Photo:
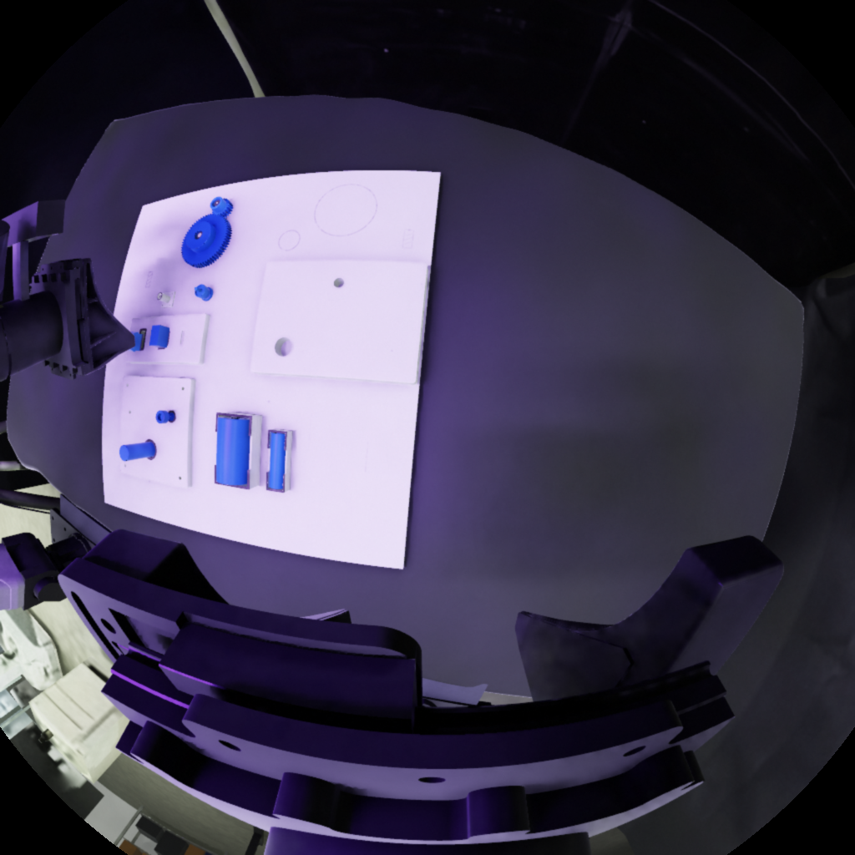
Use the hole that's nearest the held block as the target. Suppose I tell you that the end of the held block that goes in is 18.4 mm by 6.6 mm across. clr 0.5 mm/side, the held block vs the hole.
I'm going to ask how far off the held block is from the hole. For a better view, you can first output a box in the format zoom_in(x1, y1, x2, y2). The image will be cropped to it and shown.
zoom_in(90, 290, 190, 390)
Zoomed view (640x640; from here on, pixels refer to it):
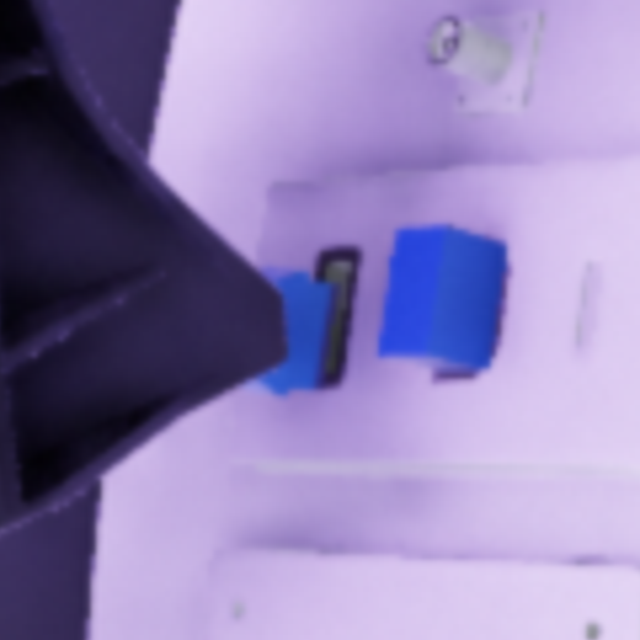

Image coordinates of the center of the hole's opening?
[329, 317]

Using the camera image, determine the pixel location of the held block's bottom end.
[320, 336]

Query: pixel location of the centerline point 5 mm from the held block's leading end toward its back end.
[300, 334]

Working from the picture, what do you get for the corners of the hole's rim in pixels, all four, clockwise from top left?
[324, 262], [351, 260], [335, 373], [308, 373]

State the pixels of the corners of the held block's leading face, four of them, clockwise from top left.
[317, 281], [341, 284], [322, 391], [299, 387]

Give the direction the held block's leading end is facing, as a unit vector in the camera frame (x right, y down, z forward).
[0.03, -0.11, 0.99]

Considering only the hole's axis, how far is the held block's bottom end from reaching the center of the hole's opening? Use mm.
1.6 mm

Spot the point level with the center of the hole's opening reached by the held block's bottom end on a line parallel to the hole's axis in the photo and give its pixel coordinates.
[326, 337]

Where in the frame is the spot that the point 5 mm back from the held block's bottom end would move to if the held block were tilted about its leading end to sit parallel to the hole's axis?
[300, 332]

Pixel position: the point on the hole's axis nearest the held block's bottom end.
[323, 315]

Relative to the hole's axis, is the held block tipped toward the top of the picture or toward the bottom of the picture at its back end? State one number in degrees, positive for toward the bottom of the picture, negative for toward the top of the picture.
4

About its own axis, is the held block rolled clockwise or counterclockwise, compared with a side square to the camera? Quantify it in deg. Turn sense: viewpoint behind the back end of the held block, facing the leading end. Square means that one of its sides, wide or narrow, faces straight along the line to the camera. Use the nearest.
Clockwise, 1 degree

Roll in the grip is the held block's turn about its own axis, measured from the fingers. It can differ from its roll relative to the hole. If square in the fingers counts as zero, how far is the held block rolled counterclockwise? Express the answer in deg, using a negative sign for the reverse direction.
0

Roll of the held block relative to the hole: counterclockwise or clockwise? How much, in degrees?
Clockwise, 7 degrees

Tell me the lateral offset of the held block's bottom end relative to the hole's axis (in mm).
3.6 mm
